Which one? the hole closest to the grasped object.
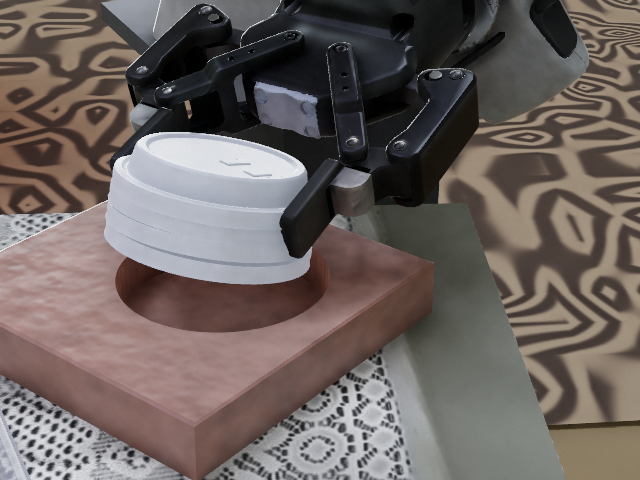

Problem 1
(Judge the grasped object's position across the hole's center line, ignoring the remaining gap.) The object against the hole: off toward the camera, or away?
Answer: away
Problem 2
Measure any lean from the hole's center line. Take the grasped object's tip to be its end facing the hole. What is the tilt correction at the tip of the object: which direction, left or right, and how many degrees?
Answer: Right, 11°
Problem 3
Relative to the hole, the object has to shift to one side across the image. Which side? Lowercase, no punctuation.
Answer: right
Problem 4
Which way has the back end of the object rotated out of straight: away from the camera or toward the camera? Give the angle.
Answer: Away from the camera, 12°
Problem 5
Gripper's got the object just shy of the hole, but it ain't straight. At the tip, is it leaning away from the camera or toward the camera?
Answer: Toward
